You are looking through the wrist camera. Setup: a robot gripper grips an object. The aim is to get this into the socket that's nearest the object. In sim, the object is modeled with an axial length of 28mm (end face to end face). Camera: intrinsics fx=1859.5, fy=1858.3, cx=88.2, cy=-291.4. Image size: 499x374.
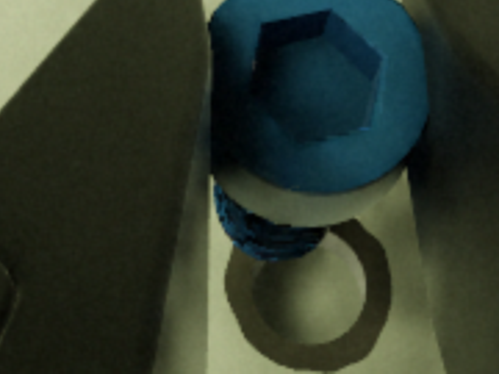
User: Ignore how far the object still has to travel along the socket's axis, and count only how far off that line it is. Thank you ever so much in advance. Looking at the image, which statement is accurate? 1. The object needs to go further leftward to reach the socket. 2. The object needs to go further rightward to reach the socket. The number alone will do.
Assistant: 2
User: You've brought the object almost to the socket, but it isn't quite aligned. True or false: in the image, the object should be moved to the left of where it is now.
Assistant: False
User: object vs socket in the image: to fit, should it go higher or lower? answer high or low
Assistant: low
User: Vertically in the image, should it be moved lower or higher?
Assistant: Lower
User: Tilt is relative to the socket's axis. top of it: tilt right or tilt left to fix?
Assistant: left
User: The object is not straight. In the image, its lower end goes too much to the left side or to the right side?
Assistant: left
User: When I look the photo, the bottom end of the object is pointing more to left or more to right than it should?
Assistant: left
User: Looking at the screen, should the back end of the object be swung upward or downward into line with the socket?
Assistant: downward
